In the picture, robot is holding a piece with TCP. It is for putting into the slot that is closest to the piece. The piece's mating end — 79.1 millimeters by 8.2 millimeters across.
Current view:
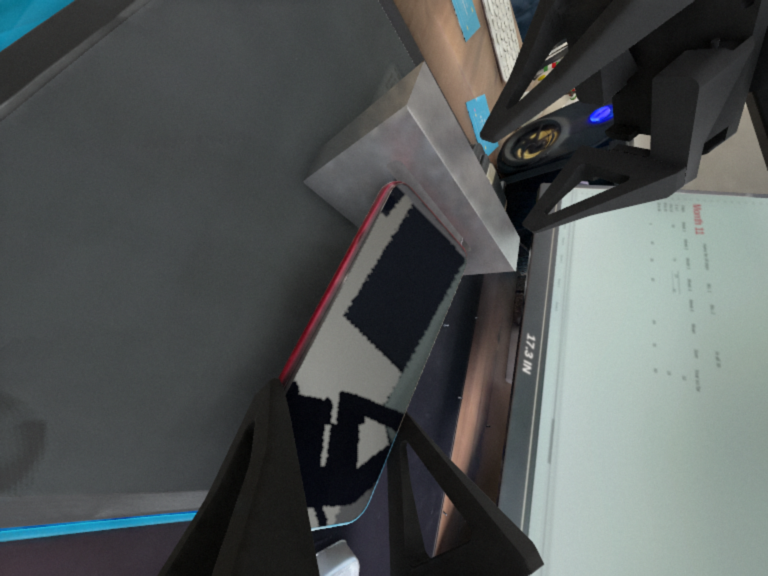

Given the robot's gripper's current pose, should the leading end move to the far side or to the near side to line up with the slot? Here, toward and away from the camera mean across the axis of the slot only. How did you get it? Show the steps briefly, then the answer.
Leading end at (436, 219), slot at (435, 214)
Gap along the axis ≈ 1.4 mm
Pushed straight in, it lands at (437, 218)
Its miss has a component of 2.8 px to the far side
Scale that way ≈ 1.12 px/mm
Offset = 2.8 / 1.12 = 2.5 mm
Final answer: Near side
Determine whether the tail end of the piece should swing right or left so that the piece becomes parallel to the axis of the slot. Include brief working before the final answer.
Leading end at (436, 219)
50 mm back along its center line: (401, 297)
If it were straight, that would be at (415, 298)
The difference has a component of 13.9 px left
At about 1.9 px/mm, that's 13.9 / 1.9 = 7.3 mm
Its tail end leans asin(7.3 / 50) = 8° that way, so its leading end points right
Final answer: Right
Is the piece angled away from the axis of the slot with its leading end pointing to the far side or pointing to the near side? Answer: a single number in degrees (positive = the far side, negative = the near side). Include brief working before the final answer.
Leading end at (436, 219)
50 mm back along its center line: (401, 297)
If it were straight, that would be at (415, 298)
The difference has a component of 4.0 px to the far side
At about 0.61 px/mm, that's 4.0 / 0.61 = 6.6 mm
Its tail end leans asin(6.6 / 50) = 8° that way, so its leading end points to the near side
Final answer: -8
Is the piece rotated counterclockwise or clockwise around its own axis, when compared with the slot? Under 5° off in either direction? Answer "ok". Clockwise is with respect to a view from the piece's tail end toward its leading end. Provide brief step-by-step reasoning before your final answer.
Across its leading end, its midline runs from (400, 179) to (463, 250)
Matched to the slot, that would run from (401, 179) to (462, 250)
So it's rolled about 2° counterclockwise
Final answer: ok
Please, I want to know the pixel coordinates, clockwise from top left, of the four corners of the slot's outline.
(384, 165), (398, 157), (472, 250), (459, 252)
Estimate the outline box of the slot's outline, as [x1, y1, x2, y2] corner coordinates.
[384, 157, 472, 252]
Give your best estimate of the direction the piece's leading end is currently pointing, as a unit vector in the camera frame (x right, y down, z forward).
[0.42, -0.89, 0.18]
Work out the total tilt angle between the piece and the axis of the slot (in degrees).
11°
